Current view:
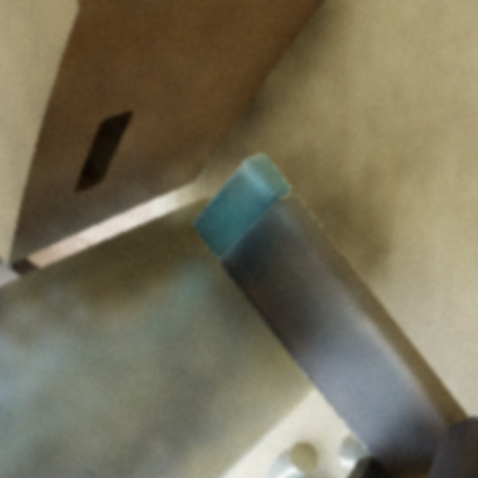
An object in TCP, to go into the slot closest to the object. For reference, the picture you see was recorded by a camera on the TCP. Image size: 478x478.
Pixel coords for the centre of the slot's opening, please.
[101, 154]

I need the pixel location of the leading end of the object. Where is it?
[224, 188]

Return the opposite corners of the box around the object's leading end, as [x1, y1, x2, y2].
[187, 149, 265, 224]

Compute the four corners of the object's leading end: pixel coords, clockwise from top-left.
[245, 156], [265, 149], [207, 215], [187, 224]

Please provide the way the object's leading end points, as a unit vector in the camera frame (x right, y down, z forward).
[-0.61, -0.78, 0.11]

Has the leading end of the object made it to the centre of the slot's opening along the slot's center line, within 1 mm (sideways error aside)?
no

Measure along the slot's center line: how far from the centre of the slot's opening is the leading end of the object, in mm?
22.5 mm

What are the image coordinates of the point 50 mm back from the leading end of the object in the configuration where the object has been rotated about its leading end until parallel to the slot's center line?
[365, 369]

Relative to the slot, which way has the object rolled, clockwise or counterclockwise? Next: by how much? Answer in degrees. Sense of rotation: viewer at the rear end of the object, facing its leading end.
clockwise, 6°

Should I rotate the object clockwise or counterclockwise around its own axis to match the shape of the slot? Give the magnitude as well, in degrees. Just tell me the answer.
counterclockwise, 6°

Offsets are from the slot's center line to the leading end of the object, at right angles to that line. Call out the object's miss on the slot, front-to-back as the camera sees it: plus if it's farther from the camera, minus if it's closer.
+4.3 mm

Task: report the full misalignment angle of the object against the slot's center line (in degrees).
1°
